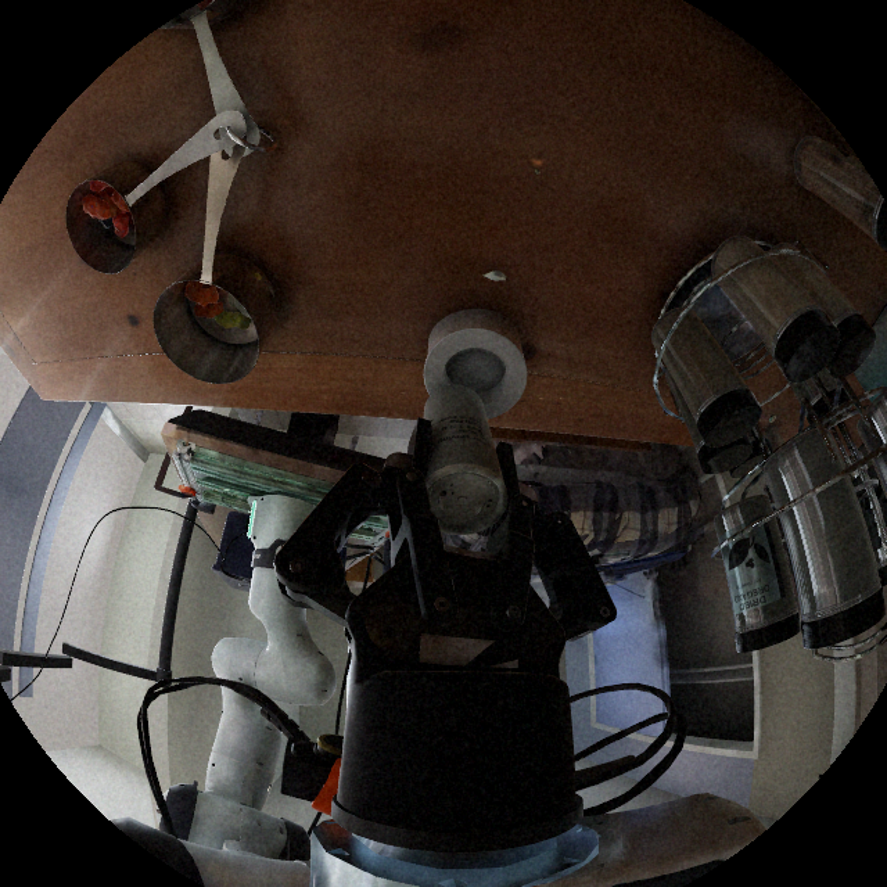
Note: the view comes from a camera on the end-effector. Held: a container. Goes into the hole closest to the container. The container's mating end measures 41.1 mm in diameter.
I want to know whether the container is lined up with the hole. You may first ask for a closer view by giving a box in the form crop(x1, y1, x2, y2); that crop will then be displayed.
crop(320, 280, 620, 580)
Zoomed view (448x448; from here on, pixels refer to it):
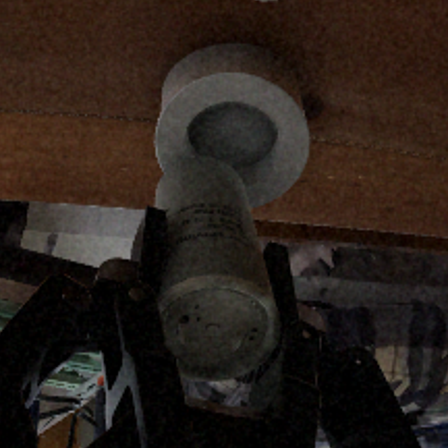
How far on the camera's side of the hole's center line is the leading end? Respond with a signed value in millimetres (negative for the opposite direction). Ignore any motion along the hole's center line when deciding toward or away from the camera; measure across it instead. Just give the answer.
-24.5
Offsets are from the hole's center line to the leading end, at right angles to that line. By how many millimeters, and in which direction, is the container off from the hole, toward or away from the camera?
24.5 mm away from the camera
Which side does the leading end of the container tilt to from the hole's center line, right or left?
Left
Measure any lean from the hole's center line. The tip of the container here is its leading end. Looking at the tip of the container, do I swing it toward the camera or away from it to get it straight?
Toward
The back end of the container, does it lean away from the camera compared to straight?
No
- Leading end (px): x=200, y=196
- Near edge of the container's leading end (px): x=202, y=155
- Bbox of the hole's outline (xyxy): [183, 101, 280, 187]
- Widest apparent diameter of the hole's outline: 97 px
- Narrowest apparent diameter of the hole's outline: 86 px
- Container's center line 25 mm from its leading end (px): x=203, y=223
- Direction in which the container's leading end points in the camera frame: [-0.02, -0.52, 0.85]
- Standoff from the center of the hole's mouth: 4.6 mm
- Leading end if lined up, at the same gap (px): x=232, y=151
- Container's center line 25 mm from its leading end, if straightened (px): x=196, y=229
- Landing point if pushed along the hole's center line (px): x=200, y=191
